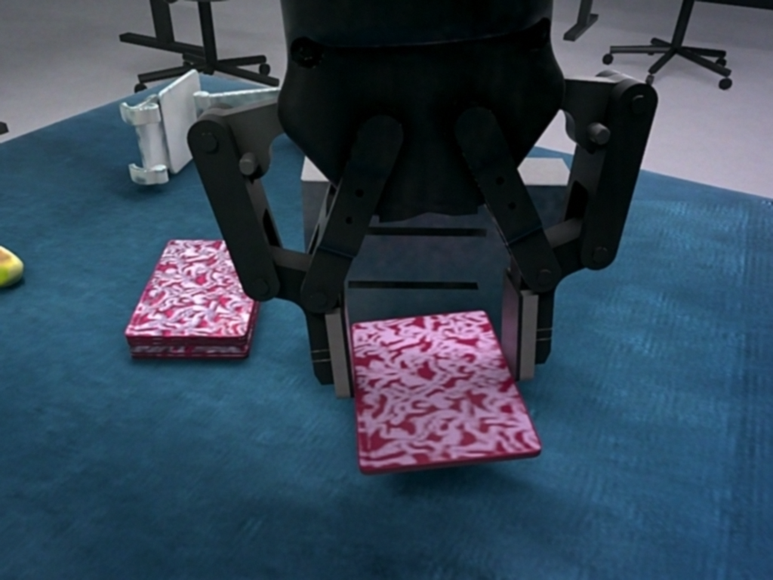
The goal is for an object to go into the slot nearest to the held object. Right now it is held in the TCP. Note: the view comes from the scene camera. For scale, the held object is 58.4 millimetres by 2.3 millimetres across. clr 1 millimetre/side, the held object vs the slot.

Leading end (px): (418,318)
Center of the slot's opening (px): (413,285)
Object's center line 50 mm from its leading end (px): (434,388)
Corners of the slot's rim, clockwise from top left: (348,280), (479,282), (478,289), (348,288)
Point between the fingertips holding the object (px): (431,371)
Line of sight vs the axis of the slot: 36 degrees
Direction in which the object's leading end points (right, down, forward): [-0.07, -0.47, 0.88]
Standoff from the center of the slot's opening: 21 mm
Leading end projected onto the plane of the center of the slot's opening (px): (415,290)
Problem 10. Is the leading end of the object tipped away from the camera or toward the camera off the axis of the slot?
Away
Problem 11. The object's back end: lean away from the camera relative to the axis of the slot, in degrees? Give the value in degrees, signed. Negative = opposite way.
-7
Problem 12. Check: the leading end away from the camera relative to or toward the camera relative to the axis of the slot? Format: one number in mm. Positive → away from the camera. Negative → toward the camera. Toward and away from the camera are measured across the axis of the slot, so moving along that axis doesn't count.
3
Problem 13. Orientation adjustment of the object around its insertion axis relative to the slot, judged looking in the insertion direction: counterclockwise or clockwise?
clockwise
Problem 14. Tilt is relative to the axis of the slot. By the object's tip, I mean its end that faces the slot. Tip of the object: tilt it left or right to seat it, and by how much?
Right by 4°
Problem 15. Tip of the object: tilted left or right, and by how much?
Left by 4°
